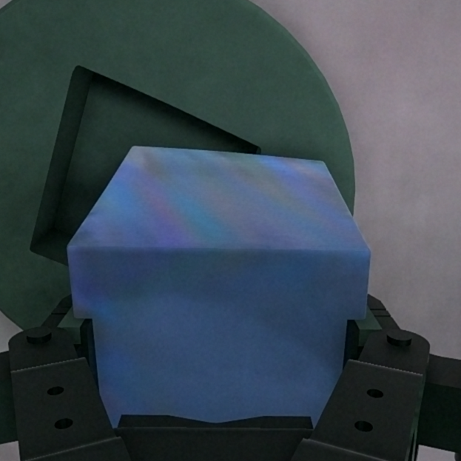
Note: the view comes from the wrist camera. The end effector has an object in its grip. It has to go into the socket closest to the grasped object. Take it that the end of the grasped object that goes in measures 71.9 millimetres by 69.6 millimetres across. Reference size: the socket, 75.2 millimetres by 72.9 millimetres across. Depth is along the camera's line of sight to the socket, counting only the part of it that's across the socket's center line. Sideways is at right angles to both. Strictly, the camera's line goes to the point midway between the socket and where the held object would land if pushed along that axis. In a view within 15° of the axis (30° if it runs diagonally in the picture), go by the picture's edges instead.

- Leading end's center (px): [225, 245]
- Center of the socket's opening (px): [139, 199]
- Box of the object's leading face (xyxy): [131, 145, 330, 333]
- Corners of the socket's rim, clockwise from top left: [75, 63], [269, 145], [194, 316], [22, 248]
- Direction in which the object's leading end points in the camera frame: [0.01, -0.36, 0.93]
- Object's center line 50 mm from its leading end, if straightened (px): [212, 313]
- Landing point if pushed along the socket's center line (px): [226, 241]
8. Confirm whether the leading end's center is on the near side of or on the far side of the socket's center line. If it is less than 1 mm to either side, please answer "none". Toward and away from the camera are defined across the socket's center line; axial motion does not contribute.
Far side
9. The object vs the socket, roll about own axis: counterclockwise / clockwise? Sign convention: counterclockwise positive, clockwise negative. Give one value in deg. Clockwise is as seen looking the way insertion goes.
19
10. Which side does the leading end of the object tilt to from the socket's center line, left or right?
Left
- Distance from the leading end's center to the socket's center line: 36 mm
